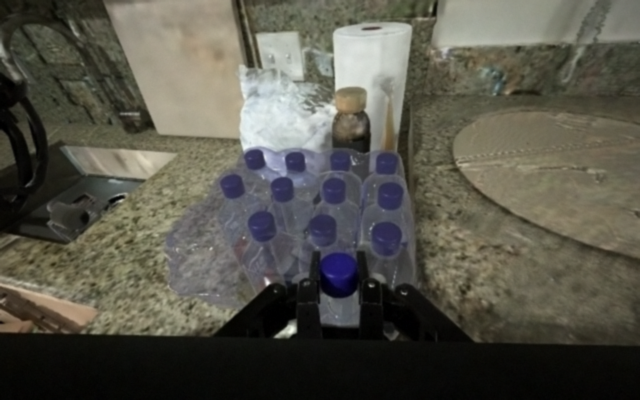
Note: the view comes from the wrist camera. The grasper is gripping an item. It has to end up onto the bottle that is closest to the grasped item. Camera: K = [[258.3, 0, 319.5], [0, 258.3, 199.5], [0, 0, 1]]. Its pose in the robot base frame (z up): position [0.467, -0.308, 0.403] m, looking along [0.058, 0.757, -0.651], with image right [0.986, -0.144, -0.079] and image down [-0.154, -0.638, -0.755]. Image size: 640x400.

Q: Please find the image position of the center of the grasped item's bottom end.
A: (339, 283)
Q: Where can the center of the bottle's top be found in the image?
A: (343, 291)
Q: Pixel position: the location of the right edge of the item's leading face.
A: (358, 283)
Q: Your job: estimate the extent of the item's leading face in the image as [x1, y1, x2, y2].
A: [320, 270, 358, 298]
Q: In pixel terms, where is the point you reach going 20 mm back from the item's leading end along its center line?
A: (337, 263)
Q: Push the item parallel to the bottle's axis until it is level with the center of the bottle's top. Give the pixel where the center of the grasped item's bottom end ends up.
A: (339, 289)
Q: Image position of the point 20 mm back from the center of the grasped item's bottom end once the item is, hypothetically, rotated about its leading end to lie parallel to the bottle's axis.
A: (338, 268)
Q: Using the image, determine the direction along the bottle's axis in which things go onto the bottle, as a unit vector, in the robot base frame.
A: [0.00, 0.00, -1.00]
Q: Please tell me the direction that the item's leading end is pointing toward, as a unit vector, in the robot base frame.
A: [-0.03, -0.25, -0.97]
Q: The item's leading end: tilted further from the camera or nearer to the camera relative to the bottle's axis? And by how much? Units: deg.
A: nearer, 14.6 degrees
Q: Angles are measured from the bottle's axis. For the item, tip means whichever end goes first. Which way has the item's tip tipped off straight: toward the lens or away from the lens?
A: Toward the lens, by 14.6°.
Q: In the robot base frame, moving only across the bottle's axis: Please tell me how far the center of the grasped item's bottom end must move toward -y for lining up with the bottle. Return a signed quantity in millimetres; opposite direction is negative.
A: 2
